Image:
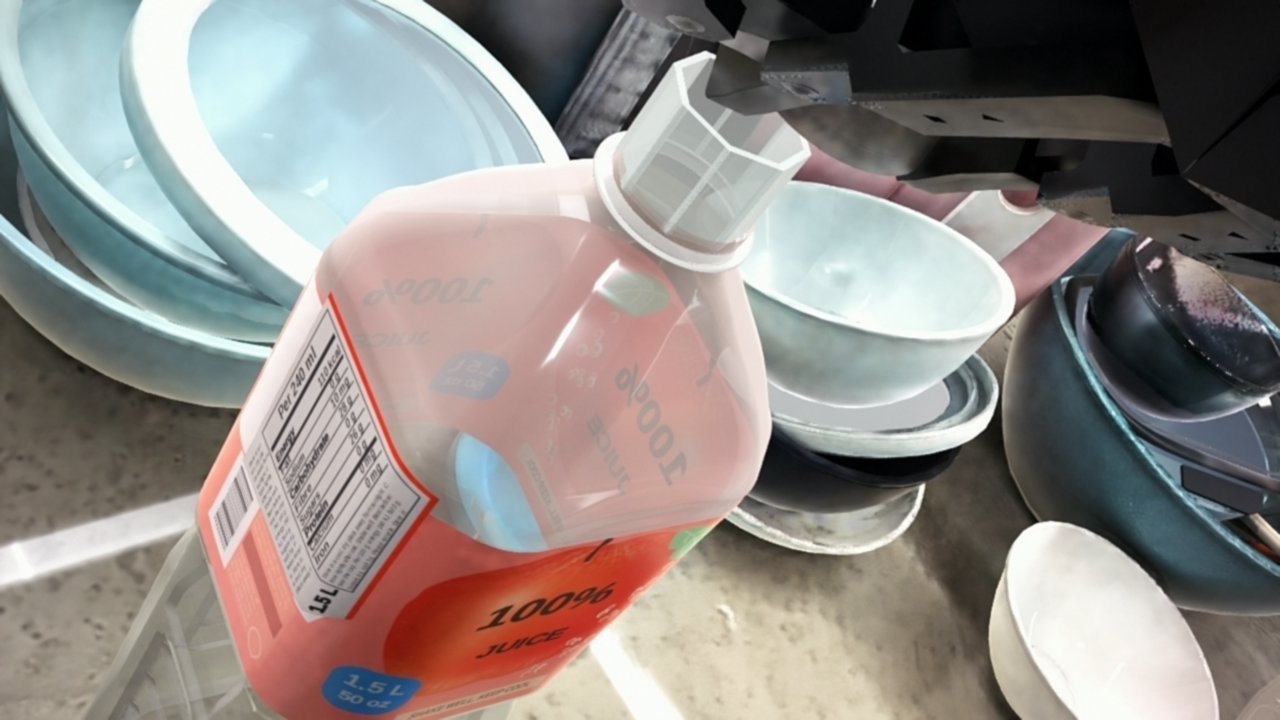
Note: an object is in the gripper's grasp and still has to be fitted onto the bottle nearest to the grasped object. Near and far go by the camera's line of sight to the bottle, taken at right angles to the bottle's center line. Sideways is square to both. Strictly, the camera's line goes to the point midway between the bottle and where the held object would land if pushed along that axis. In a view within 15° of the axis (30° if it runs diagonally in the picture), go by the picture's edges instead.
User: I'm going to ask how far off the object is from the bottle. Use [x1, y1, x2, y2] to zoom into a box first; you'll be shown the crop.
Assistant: [510, 0, 1000, 490]
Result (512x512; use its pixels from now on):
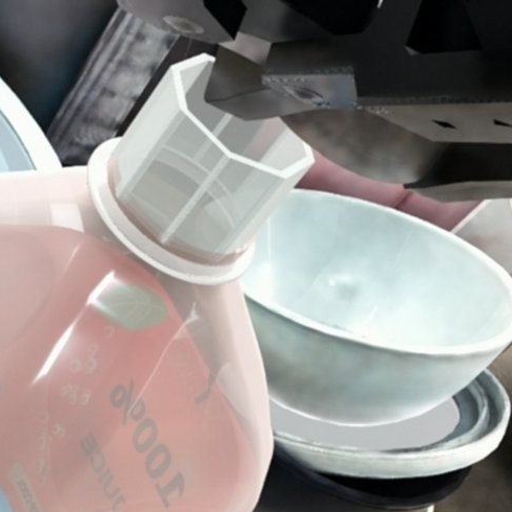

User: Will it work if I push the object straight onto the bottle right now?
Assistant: Not yet. Tilt the object's top 4.1 degrees to the right, pivoting on its leading end. Shift the object 12.2 mm to the left and 8.1 mm toward the viewer. Then guide it straight on.

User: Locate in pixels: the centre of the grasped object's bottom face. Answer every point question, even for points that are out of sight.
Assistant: (344, 112)

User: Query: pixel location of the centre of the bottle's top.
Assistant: (244, 113)

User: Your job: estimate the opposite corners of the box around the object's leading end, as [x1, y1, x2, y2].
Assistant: [256, 44, 431, 185]

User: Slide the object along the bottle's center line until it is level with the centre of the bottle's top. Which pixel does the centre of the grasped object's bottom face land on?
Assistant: (318, 143)
